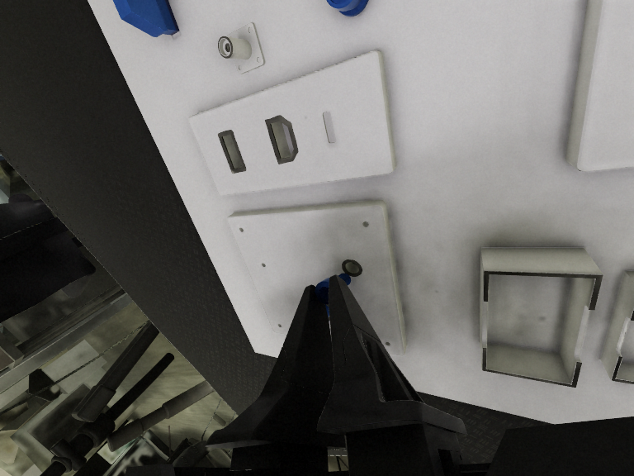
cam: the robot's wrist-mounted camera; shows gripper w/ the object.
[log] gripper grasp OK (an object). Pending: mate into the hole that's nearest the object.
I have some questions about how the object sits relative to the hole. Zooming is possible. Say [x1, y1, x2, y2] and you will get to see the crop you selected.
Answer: [290, 240, 390, 340]
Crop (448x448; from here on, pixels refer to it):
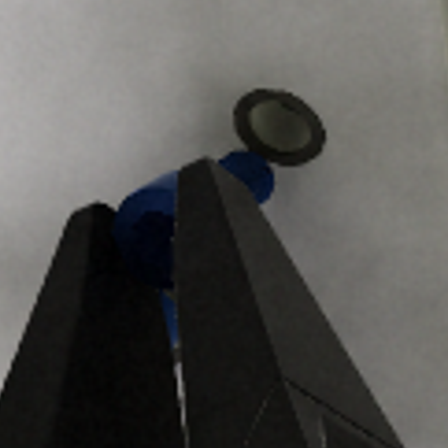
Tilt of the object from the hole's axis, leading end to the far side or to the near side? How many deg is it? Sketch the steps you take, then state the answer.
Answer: Leading end at (247,177)
20 mm back along its center line: (187,219)
If it were straight, that would be at (194,272)
The difference has a component of 33.3 px to the near side
At about 5.52 px/mm, that's 33.3 / 5.52 = 6.0 mm
Its tail end leans asin(6.0 / 20) = 17° that way, so its leading end points to the far side
Answer: far side, 17°
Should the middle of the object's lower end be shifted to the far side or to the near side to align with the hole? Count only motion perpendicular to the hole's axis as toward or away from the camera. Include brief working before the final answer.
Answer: Leading end at (247,177), hole at (278,128)
Gap along the axis ≈ 2.0 mm
Pushed straight in, it lands at (252,169)
Its miss has a component of 48.6 px to the far side
Scale that way ≈ 5.45 px/mm
Offset = 48.6 / 5.45 = 8.9 mm
Answer: near side
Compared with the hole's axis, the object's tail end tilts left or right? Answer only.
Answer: left
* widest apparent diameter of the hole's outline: 65 px
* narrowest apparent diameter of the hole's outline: 49 px
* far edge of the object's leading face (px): (232,200)
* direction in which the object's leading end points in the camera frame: [0.46, -0.13, 0.88]
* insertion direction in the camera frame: [0.41, -0.48, 0.78]
